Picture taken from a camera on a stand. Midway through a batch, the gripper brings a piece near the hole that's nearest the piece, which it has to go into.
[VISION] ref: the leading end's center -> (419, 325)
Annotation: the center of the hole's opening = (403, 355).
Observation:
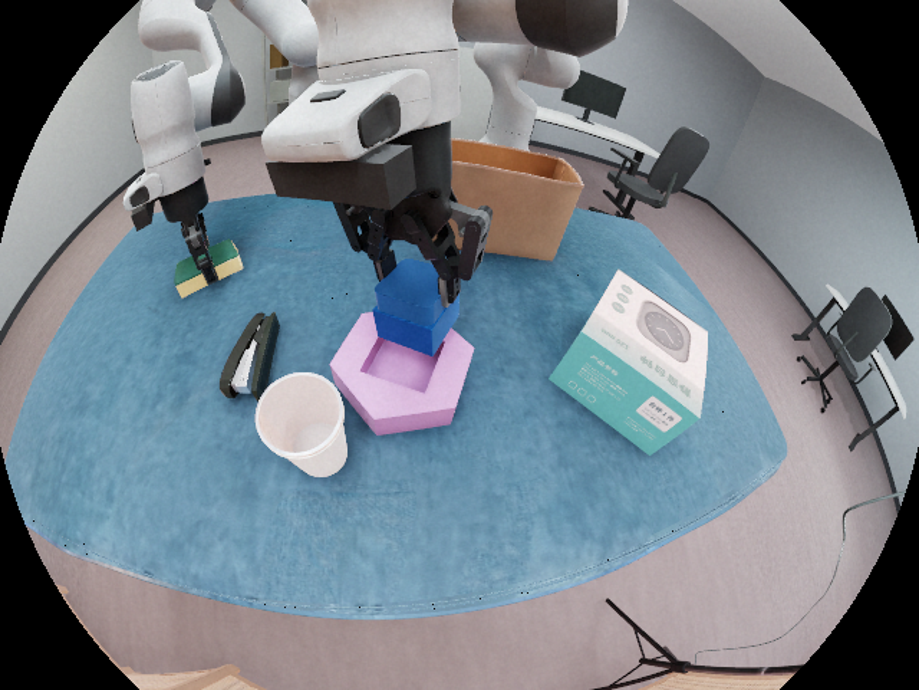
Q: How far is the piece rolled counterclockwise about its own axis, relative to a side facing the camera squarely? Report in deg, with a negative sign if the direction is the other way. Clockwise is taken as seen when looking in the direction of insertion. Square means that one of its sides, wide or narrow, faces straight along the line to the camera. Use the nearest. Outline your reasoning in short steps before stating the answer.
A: Across its leading end, its midline runs from (393, 317) to (446, 335)
Square to the camera, that would run from (388, 328) to (449, 323)
So it's rolled about 31° clockwise
Answer: -31
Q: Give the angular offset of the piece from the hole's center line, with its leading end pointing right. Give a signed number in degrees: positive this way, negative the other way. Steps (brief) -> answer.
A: Leading end at (419, 325)
50 mm back along its center line: (416, 289)
If it were straight, that would be at (422, 291)
The difference has a component of 6.1 px left
At about 1.03 px/mm, that's 6.1 / 1.03 = 5.9 mm
Its top leans asin(5.9 / 50) = 7° that way, so its leading end points right
Answer: 7
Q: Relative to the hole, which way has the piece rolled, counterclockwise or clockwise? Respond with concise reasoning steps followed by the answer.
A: Across its leading end, its midline runs from (393, 317) to (446, 335)
Matched to the hole, that would run from (391, 319) to (448, 332)
So it's rolled about 8° clockwise
Answer: Clockwise
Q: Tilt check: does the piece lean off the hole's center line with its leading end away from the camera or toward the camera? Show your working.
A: Leading end at (419, 325)
50 mm back along its center line: (416, 289)
If it were straight, that would be at (422, 291)
The difference has a component of 1.6 px away from the camera
At about 0.68 px/mm, that's 1.6 / 0.68 = 2.4 mm
Its top leans asin(2.4 / 50) = 3° that way, so its leading end points toward the camera
Answer: Toward
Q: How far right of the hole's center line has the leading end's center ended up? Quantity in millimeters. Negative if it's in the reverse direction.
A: 14.2
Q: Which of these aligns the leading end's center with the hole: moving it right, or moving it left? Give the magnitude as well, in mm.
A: 14.2 mm left
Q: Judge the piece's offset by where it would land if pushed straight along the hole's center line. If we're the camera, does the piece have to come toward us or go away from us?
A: toward us
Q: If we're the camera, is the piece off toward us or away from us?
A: away from us
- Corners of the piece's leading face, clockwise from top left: (407, 299), (459, 315), (432, 357), (377, 336)
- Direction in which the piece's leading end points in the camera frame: [-0.03, 0.66, 0.75]
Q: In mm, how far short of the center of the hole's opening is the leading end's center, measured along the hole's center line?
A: Unclear from this far: roughly 0 to 26 mm. A closer look would settle it.
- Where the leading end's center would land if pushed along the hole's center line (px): (418, 335)
